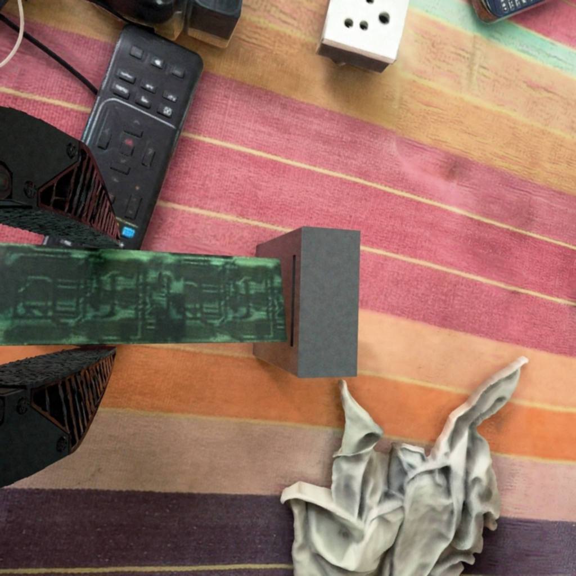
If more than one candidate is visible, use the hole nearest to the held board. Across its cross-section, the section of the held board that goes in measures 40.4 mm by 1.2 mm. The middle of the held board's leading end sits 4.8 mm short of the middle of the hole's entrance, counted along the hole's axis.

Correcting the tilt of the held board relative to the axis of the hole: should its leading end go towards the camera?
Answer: Yes
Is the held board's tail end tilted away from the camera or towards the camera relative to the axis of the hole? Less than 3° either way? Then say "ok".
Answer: Towards
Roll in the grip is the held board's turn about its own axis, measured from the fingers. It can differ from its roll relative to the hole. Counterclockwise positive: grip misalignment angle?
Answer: +17.8°
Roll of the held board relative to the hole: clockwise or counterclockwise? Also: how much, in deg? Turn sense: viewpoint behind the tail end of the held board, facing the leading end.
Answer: Counterclockwise, 17.3°
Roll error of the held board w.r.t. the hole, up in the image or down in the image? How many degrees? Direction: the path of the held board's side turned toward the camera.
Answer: Up, 17.3°
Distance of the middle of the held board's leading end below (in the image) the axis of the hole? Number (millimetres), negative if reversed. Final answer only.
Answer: -0.5
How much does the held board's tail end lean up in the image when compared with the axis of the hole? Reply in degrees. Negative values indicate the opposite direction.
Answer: -0.4
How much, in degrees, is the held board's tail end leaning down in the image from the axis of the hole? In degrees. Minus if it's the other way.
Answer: 0.4
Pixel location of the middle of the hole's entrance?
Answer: [293, 300]
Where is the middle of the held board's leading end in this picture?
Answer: [283, 299]
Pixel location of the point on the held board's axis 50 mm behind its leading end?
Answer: [174, 297]
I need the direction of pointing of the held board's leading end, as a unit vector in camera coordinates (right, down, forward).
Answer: [0.92, 0.03, 0.38]
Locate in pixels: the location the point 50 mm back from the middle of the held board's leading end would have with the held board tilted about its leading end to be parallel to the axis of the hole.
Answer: [173, 296]
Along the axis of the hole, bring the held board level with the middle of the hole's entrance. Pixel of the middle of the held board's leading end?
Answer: [293, 299]
